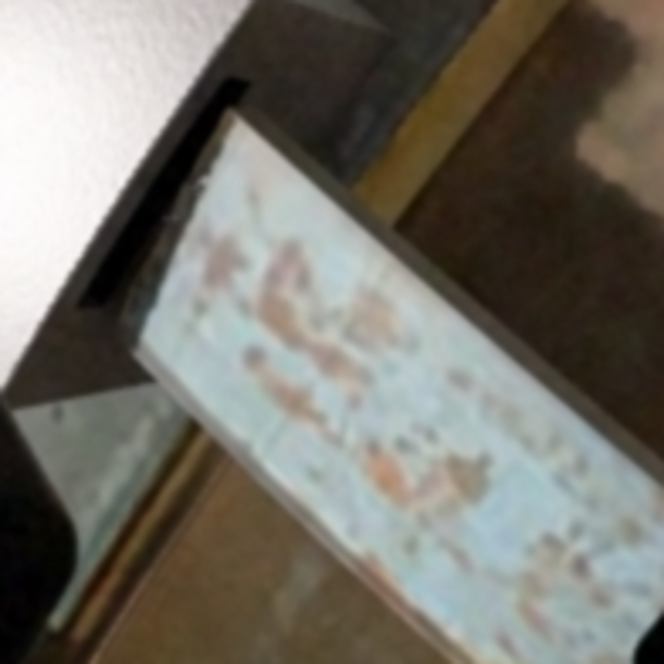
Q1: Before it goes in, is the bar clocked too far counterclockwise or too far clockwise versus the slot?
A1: counterclockwise
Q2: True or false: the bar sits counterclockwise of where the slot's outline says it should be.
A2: True.
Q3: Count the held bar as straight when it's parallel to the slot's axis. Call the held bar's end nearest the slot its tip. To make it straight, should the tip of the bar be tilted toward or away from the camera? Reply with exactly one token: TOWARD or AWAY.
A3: TOWARD
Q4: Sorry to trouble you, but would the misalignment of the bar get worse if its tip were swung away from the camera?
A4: Yes
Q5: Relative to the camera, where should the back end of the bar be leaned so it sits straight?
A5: Away from the camera
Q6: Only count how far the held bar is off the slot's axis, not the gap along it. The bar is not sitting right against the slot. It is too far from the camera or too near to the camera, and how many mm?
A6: Too far from the camera, by 4 mm.
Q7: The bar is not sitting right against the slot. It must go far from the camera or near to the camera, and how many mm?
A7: Near to the camera, by 4 mm.
